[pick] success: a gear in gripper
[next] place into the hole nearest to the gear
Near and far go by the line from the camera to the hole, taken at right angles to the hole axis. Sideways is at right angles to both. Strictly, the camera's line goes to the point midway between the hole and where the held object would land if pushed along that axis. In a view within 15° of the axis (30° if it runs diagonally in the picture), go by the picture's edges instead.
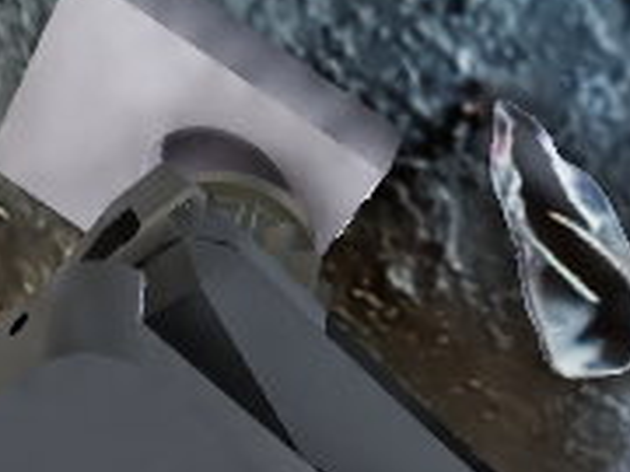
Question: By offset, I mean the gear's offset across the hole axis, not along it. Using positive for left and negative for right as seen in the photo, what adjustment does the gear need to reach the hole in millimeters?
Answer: +7 mm

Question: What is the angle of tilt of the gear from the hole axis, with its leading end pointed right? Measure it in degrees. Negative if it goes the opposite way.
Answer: -10

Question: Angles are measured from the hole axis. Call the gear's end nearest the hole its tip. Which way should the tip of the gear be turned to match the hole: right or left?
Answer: Right

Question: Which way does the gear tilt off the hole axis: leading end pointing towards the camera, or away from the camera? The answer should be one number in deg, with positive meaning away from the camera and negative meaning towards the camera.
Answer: -4

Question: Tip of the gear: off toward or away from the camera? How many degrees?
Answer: Toward, 4°
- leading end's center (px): (234, 234)
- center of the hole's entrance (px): (214, 199)
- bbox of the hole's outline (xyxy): [140, 126, 293, 267]
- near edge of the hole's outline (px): (251, 142)
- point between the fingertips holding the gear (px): (216, 254)
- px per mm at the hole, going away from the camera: 4.2
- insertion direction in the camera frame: [0.29, -0.45, 0.84]
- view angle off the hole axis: 39°
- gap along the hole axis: 8 mm
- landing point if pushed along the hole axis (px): (249, 211)
